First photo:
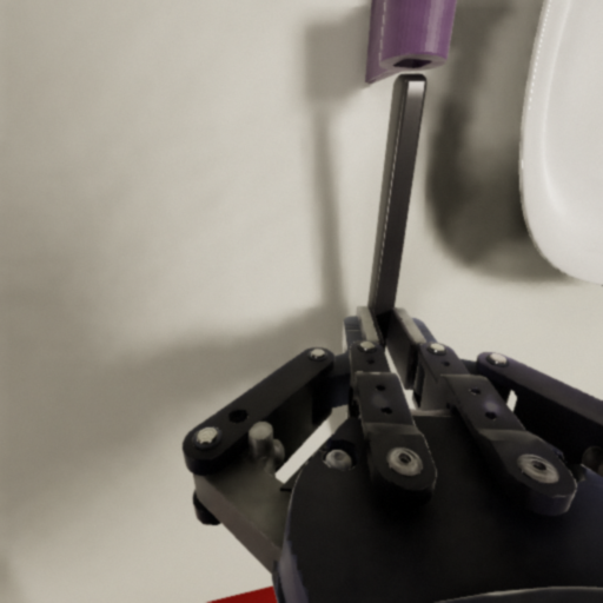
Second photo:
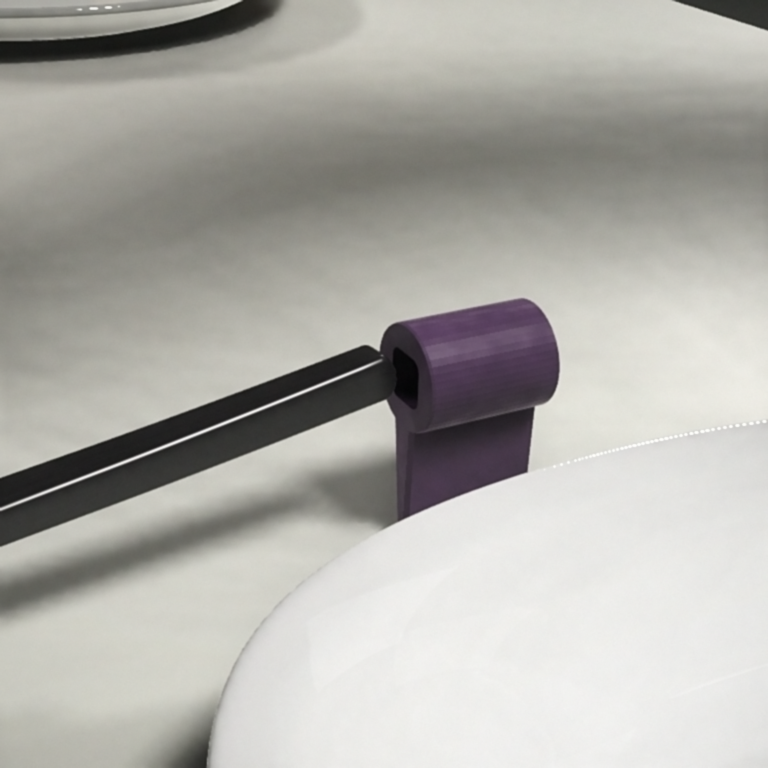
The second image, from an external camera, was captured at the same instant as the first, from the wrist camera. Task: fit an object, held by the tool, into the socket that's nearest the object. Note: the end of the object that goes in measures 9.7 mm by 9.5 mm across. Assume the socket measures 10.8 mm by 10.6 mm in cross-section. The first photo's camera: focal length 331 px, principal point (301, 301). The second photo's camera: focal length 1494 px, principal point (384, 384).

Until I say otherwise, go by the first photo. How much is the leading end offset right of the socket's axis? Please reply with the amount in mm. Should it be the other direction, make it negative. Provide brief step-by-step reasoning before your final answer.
Leading end at (411, 73), socket at (412, 63)
Gap along the axis ≈ 3.4 mm
Pushed straight in, it lands at (412, 61)
Its miss has a component of 0.5 px right
Scale that way ≈ 3.09 px/mm
Offset = 0.5 / 3.09 = 0.2 mm
=> 0.2

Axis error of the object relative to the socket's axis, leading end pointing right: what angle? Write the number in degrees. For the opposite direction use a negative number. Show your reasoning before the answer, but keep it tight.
Leading end at (411, 73)
50 mm back along its center line: (391, 218)
If it were straight, that would be at (392, 223)
The difference has a component of 1.2 px left
At about 2.53 px/mm, that's 1.2 / 2.53 = 0.5 mm
Its tail end leans asin(0.5 / 50) = 1° that way, so its leading end points right
=> 1

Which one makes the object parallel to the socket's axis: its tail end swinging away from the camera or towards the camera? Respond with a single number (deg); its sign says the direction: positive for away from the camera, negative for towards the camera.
-8

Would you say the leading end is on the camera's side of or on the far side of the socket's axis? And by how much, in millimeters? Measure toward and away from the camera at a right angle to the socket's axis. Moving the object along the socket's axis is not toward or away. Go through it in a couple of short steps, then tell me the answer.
The first photo: leading end at (411, 73), socket at (412, 63)
The second photo: leading end at (387, 367), socket at (405, 378)
Let g be the gap along the axis, d the offset away from the first photo's camera, and s the offset to the right in the first photo
s ≈ 0.2 mm
In the first photo it looks 2.7 mm out along the axis: 0.98 g + 0.21 d = 2.7
In the second photo it looks -2.8 mm across the axis (down is positive): 1.0 d + 0.01 s = -2.8
Solving: g = 3.4 mm, d = -2.8 mm
=> camera's side, 2.8 mm

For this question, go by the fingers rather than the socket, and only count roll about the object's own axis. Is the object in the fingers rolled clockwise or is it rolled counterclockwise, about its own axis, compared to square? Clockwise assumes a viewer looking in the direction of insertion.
clockwise
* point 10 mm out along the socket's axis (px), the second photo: (359, 388)
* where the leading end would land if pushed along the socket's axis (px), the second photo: (402, 364)
